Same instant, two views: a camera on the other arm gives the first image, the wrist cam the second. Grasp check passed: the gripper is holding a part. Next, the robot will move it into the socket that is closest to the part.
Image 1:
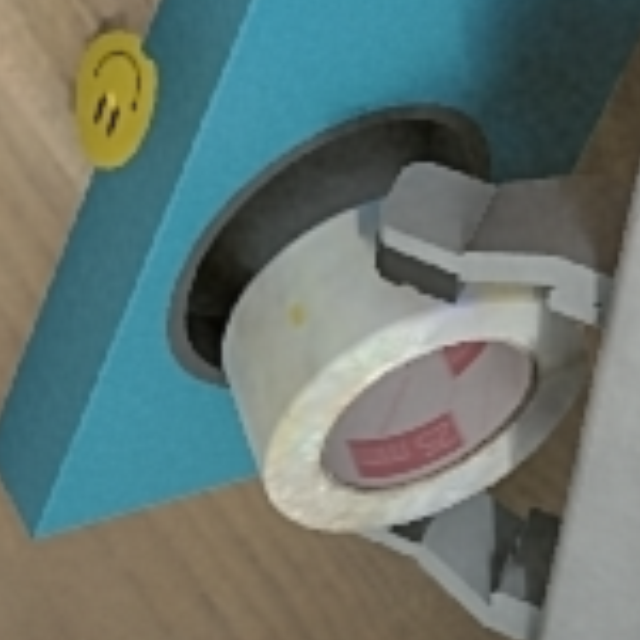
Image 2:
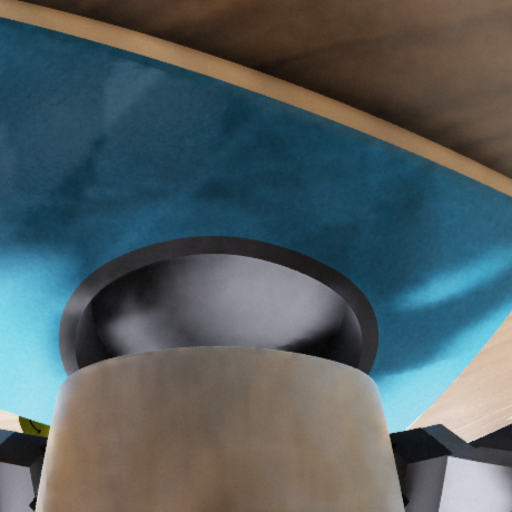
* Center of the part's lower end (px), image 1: [380, 303]
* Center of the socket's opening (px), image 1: [334, 250]
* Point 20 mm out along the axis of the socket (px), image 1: [385, 319]
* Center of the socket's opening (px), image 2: [218, 371]
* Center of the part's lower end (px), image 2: [217, 425]
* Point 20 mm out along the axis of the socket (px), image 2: [218, 443]
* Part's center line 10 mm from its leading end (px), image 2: [218, 469]
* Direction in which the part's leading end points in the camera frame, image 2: [-0.03, -0.61, 0.79]
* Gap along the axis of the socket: 16.3 mm
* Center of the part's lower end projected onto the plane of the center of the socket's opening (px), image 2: [217, 368]
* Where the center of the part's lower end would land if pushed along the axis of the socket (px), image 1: [339, 248]
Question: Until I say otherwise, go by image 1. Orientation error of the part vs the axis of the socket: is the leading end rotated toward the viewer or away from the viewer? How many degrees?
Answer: 4.1 degrees away
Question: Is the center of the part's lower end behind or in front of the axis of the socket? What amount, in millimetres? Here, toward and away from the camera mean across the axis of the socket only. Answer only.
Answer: 0.4 mm behind
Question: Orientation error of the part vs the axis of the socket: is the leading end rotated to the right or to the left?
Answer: Right
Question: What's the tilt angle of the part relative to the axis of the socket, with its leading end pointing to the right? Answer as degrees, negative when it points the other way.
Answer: +10.6
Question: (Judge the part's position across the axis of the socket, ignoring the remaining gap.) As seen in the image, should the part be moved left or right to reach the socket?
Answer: Left
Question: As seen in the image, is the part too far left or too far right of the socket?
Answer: Too far right
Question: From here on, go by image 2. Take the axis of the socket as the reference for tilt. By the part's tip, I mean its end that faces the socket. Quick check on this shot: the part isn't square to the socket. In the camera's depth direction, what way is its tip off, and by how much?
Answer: Toward the camera, 11.3°
